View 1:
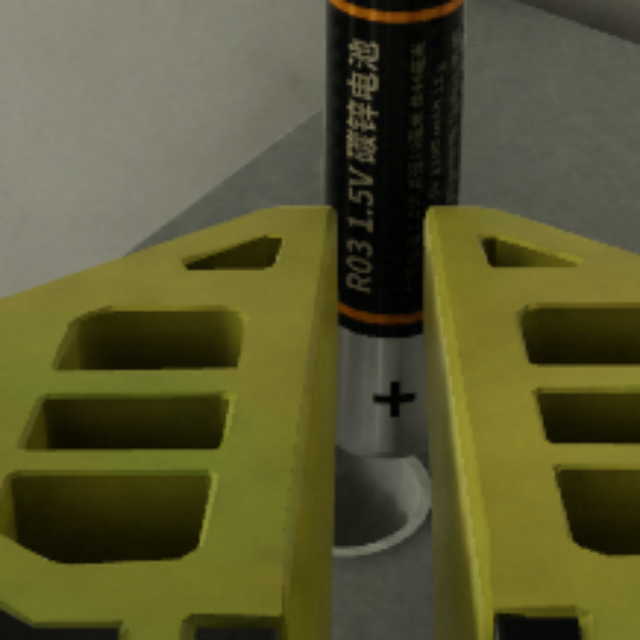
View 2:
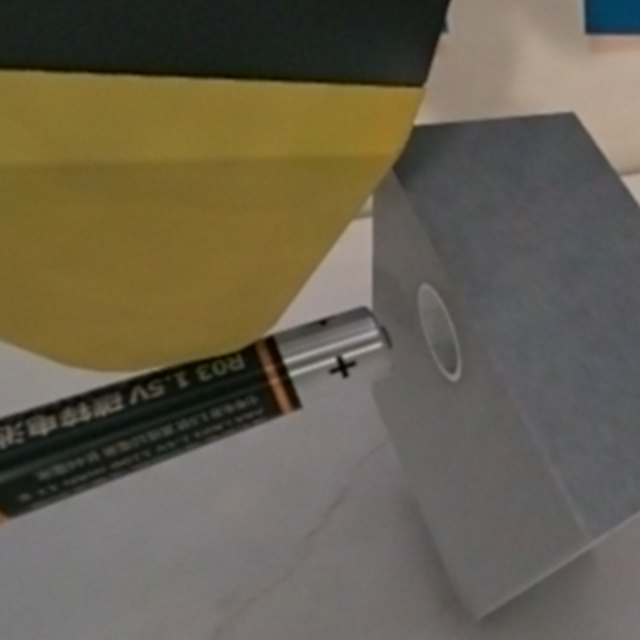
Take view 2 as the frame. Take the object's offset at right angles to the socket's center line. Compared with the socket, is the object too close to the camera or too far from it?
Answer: Too far
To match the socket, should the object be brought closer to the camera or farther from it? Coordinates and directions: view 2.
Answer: Closer
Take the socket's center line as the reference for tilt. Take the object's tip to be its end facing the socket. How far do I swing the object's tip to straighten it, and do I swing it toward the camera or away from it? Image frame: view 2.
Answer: 2.0°, away from the camera
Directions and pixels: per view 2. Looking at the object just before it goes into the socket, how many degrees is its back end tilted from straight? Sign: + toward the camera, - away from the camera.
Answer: -2.0°
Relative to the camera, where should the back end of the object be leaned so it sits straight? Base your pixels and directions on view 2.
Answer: Toward the camera
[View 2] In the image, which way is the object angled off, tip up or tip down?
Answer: Tip up
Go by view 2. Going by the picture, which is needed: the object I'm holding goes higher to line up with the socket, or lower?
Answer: lower
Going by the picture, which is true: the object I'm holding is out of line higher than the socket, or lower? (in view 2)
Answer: higher
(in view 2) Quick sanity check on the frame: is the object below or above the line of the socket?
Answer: Above
